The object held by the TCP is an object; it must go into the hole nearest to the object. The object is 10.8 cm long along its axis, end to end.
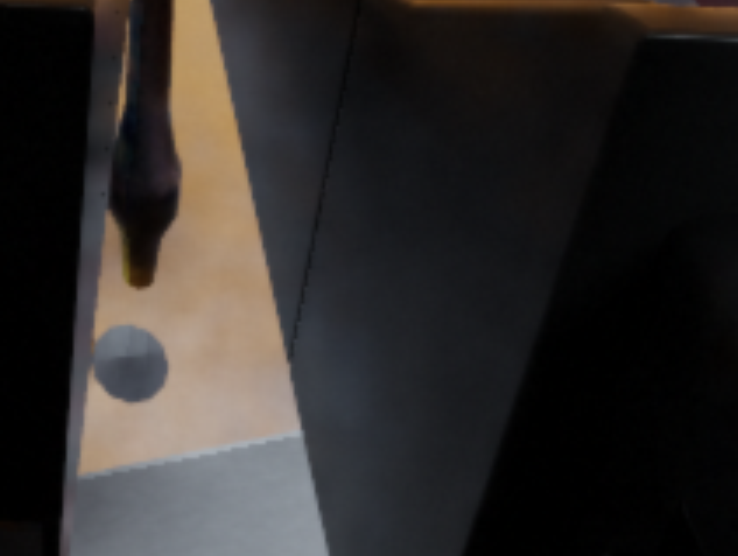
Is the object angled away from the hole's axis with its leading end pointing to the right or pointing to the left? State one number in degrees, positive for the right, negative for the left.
1

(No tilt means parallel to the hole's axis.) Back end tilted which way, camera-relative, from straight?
Away from the camera.

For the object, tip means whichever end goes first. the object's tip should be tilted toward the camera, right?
no

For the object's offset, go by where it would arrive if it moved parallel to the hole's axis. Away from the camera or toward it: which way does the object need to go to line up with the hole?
toward

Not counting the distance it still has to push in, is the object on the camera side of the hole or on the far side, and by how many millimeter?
On the far side, 2.2 mm.

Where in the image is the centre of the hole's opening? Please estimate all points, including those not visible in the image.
(129, 362)

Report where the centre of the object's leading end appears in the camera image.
(138, 274)

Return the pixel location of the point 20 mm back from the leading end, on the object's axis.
(146, 133)

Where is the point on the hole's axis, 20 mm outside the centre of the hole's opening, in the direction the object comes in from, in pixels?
(139, 236)

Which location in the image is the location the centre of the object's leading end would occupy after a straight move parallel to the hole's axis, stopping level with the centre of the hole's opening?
(133, 345)

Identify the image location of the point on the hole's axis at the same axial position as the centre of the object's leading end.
(135, 291)

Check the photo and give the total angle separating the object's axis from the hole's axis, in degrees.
5
